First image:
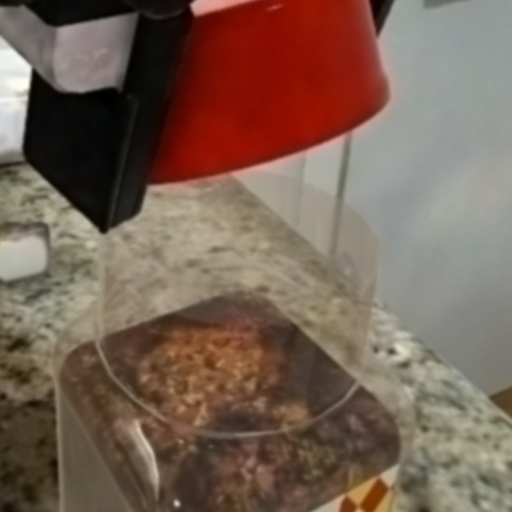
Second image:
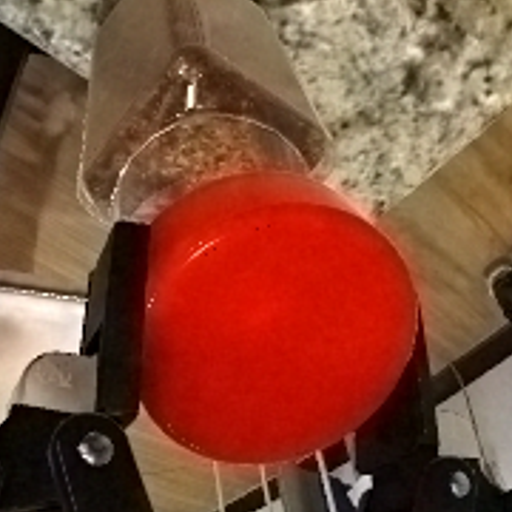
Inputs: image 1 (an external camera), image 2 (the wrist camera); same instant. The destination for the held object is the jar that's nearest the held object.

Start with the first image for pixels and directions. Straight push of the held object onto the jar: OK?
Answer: Not yet. Swing the held object's rear end 17° to the right and 11° nearer to the camera, pivoting on its leading end. Shift the held object 3.1 mm to the right and 5.1 mm nearer to the camera. Then push it straight on.
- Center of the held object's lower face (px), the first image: [225, 127]
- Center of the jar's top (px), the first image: [236, 232]
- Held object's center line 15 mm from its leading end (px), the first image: [205, 45]
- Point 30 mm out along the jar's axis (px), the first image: [247, 78]
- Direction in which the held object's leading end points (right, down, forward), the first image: [0.26, 0.94, 0.21]
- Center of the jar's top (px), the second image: [224, 258]
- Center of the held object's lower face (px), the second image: [254, 300]
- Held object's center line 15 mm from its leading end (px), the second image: [275, 334]
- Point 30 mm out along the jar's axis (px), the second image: [242, 357]
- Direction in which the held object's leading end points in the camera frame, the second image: [-0.22, -0.37, 0.90]
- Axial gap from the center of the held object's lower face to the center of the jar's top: 18.6 mm
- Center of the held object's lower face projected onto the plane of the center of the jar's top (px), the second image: [241, 243]
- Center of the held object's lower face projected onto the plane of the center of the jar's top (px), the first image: [220, 216]
